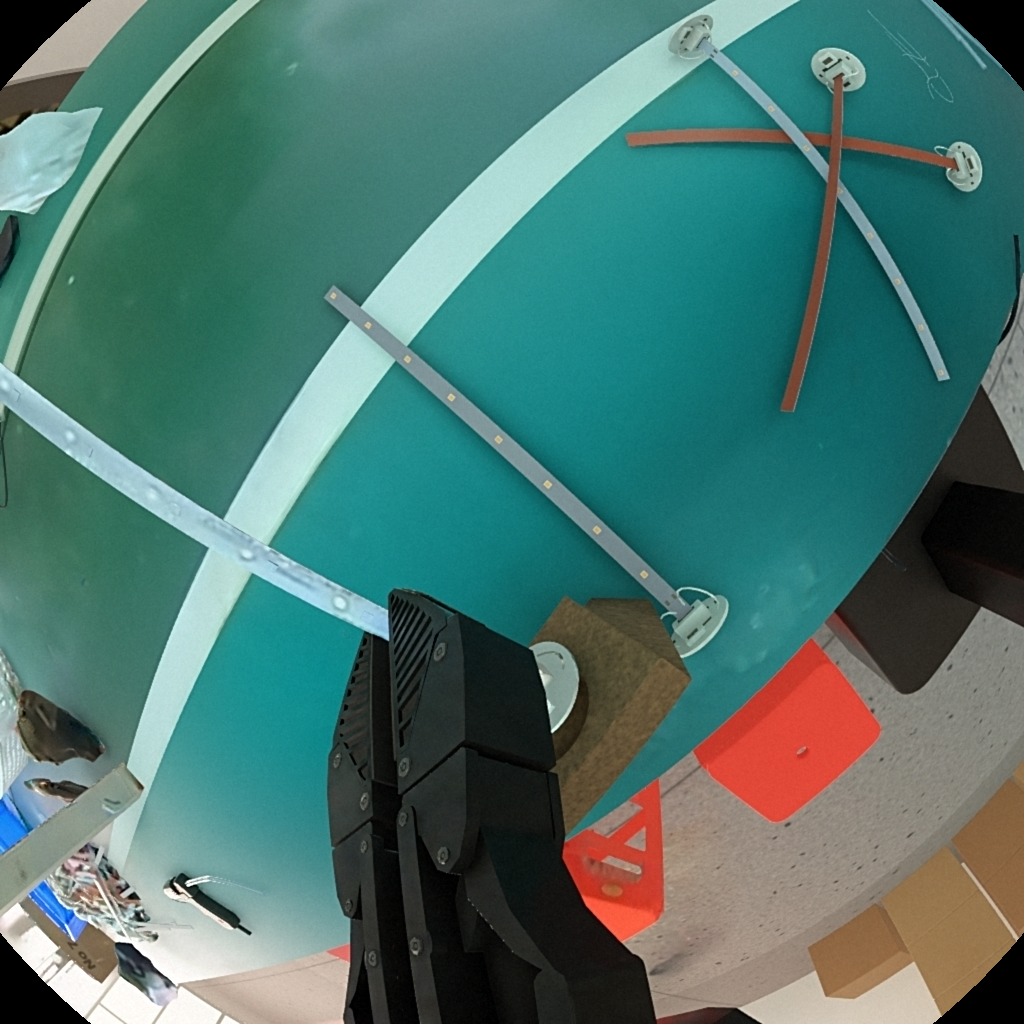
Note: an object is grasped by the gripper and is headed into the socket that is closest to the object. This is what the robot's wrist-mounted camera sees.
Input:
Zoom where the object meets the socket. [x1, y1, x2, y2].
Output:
[210, 410, 710, 910]
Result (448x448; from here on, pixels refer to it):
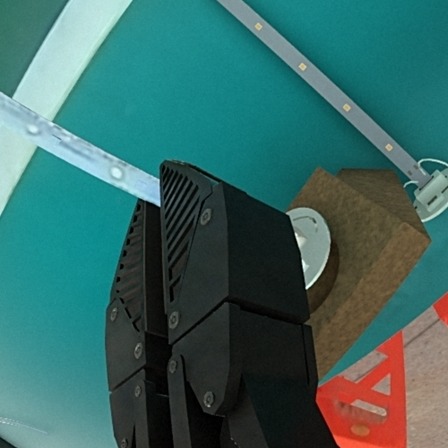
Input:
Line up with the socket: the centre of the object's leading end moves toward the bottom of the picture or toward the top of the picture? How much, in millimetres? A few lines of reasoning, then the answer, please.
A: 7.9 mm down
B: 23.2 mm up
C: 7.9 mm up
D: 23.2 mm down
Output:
Leading end at (294, 252), socket at (299, 273)
Gap along the axis ≈ 8.3 mm
Pushed straight in, it lands at (306, 258)
Its miss has a component of 17.0 px toward the top of the picture
Scale that way ≈ 2.15 px/mm
Offset = 17.0 / 2.15 = 7.9 mm
Answer: A
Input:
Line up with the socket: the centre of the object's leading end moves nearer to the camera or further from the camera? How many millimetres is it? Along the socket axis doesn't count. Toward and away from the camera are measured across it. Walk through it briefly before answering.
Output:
Leading end at (294, 252), socket at (299, 273)
Gap along the axis ≈ 8.3 mm
Pushed straight in, it lands at (306, 258)
Its miss has a component of 0.4 px further from the camera
Scale that way ≈ 1.41 px/mm
Offset = 0.4 / 1.41 = 0.3 mm
Answer: Nearer, 0.3 mm
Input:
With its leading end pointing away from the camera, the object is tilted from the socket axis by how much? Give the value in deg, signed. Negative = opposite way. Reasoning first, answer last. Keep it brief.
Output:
If it were straight, the object would be seen about 51° from end-on
It's seen about 47° from end-on
Its back end leans 51 - 47 = 4° nearer to the camera, so its leading end points further from the camera
Answer: 4
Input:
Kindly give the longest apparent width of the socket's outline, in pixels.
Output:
100 px
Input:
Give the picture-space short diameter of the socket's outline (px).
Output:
66 px
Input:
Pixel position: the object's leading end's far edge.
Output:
(267, 239)
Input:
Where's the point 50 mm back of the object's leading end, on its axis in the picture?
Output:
(204, 213)
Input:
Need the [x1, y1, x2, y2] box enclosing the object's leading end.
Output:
[262, 209, 331, 296]
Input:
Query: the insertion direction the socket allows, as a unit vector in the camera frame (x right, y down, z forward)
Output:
[0.72, 0.57, 0.39]
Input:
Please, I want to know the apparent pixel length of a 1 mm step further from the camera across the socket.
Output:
1.4
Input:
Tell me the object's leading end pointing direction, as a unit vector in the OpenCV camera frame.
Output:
[0.71, 0.51, 0.48]
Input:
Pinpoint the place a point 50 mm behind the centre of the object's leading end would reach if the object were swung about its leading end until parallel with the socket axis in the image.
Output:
(205, 202)
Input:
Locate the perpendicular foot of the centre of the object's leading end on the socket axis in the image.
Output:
(286, 267)
